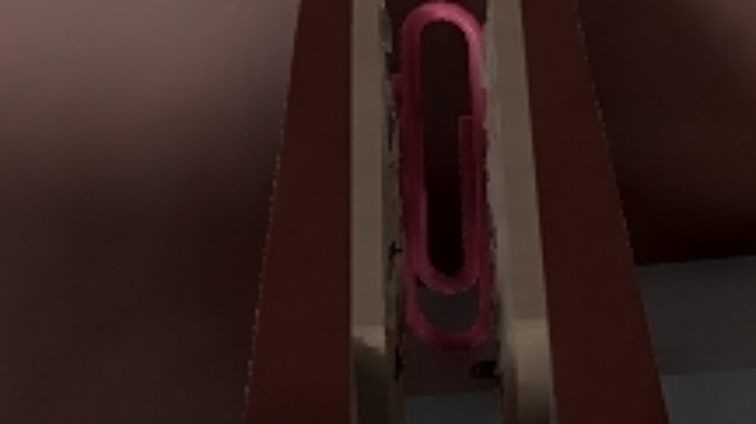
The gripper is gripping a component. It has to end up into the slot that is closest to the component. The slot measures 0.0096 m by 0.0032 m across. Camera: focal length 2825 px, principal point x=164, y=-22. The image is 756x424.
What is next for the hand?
Swing the component's tail end 4 deg to the left, pivoting on its leading end. Twist it 15 deg anticlockwise, as seen from its tail end. Move the component 6.3 mm to the right and 2.0 mm toward the viewer. Then slide it straight in.
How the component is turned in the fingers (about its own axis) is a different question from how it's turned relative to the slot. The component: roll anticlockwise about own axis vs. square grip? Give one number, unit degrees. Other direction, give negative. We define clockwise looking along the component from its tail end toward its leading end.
-17
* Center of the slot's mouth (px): x=536, y=365
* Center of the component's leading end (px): x=450, y=350
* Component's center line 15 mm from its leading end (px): x=442, y=167
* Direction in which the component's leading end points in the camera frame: [0.07, 0.96, 0.29]
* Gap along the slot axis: 1.1 mm
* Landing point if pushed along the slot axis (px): x=452, y=363
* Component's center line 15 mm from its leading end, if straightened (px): x=427, y=167
